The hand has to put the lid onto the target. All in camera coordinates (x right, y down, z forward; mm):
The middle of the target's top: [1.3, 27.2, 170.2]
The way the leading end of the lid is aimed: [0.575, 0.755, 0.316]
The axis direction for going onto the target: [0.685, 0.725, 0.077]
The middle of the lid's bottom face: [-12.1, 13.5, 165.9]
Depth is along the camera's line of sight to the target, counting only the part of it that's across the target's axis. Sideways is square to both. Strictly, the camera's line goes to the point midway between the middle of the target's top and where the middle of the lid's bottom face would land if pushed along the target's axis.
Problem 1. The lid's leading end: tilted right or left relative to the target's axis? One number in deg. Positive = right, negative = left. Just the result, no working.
-4
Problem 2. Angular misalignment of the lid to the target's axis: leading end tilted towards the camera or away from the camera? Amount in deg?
away, 15°
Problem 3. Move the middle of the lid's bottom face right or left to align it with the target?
right
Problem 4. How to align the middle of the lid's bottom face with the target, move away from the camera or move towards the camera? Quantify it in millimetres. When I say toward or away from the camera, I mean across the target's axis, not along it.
away, 2.7 mm
